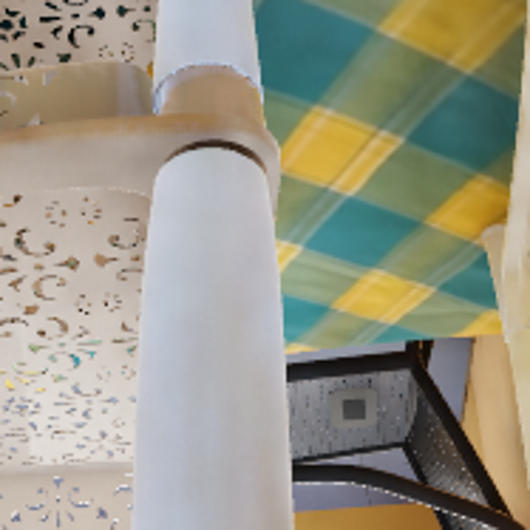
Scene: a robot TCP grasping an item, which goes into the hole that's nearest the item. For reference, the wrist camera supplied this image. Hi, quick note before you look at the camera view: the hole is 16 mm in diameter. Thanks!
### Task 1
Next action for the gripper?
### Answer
Move the item 8.8 mm away from the camera. Then guide it straight in.

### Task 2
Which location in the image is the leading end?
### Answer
(211, 185)

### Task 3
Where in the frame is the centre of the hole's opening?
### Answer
(213, 176)

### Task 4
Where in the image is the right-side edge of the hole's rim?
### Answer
(267, 176)

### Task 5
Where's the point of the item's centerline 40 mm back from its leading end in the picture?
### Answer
(211, 449)

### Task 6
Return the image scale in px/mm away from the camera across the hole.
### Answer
4.3

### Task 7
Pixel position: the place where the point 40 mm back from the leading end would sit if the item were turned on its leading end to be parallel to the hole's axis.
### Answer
(214, 451)

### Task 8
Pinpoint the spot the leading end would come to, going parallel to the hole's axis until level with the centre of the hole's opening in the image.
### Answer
(210, 136)
